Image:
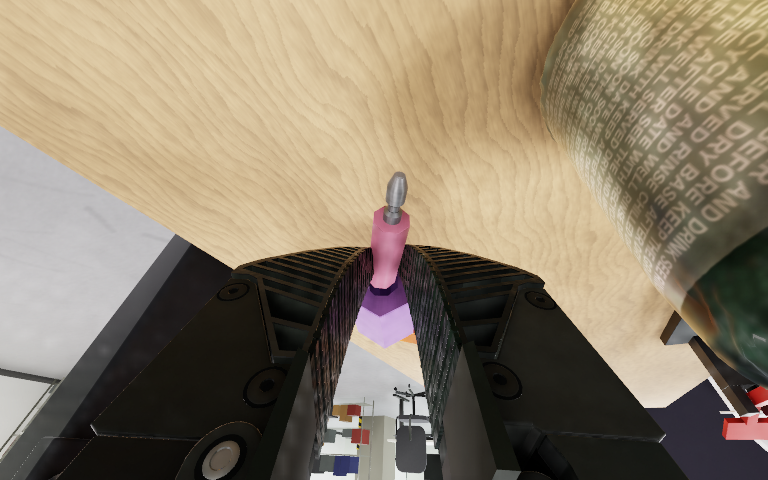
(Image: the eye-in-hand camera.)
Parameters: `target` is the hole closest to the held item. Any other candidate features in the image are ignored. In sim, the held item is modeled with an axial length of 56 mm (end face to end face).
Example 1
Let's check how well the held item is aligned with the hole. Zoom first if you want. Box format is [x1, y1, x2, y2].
[330, 170, 460, 300]
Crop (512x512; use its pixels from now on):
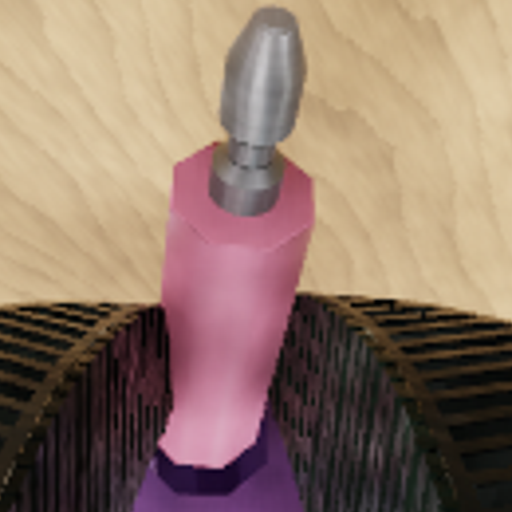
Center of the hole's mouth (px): (205, 440)
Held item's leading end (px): (202, 418)
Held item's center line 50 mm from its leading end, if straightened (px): (160, 54)
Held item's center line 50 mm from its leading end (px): (263, 82)
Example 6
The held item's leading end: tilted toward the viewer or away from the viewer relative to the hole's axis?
Away
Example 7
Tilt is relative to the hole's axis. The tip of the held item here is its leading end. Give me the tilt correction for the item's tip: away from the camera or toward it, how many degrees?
Toward the camera, 4°
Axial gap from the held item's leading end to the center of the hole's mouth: 4.0 mm
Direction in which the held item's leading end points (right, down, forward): [-0.10, 0.60, 0.79]
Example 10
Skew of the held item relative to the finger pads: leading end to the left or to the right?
Left
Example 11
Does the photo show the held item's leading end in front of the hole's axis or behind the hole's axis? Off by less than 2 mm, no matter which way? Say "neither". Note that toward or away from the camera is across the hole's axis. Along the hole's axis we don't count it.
neither
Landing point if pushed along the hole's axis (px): (204, 437)
